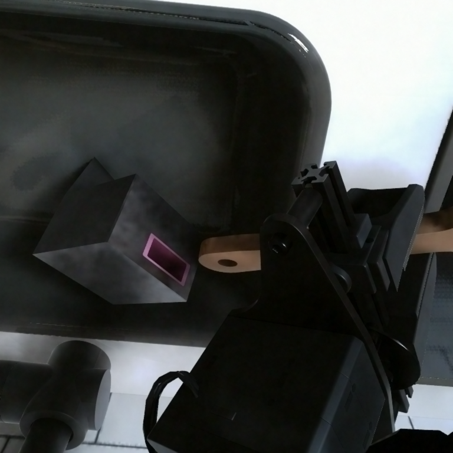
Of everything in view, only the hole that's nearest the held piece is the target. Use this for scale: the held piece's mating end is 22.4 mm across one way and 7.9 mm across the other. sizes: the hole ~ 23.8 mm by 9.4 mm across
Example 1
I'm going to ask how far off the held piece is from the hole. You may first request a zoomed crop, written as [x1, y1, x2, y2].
[120, 180, 290, 350]
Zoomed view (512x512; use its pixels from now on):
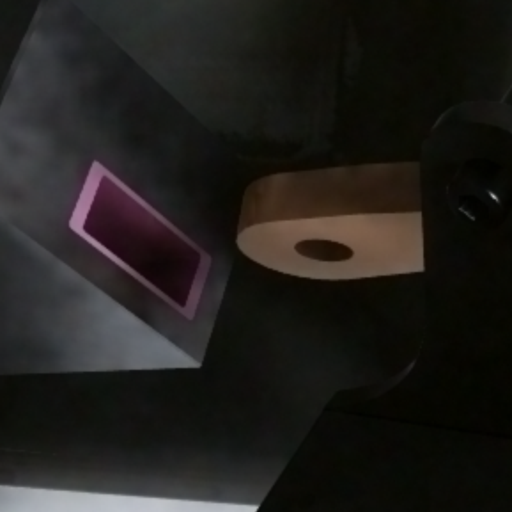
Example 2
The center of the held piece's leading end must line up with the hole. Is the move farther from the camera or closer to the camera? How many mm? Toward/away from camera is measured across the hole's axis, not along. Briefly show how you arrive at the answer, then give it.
Leading end at (252, 234), hole at (144, 243)
Gap along the axis ≈ 9.7 mm
Pushed straight in, it lands at (205, 240)
Its miss has a component of 60.6 px farther from the camera
Scale that way ≈ 4.4 px/mm
Offset = 60.6 / 4.4 = 13.8 mm
Final answer: Closer, 13.8 mm
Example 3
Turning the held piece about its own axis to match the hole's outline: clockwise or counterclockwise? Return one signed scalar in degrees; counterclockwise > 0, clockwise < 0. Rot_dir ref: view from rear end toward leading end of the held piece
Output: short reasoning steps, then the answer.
Across its leading end, its midline runs from (248, 258) to (257, 211)
Matched to the hole, that would run from (246, 257) to (258, 213)
So it's rolled about 8° counterclockwise
Final answer: -8
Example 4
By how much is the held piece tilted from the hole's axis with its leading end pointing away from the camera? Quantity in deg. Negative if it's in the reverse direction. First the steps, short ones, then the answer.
If it were straight, the held piece would be seen about 51° from end-on
It's seen about 55° from end-on
Its rear end leans 55 - 51 = 4° farther from the camera, so its leading end points closer to the camera
Final answer: -4
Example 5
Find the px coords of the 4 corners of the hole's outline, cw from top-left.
(103, 173), (201, 255), (184, 308), (81, 229)
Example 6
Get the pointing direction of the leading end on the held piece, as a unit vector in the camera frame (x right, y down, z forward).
[-0.84, 0.13, 0.52]
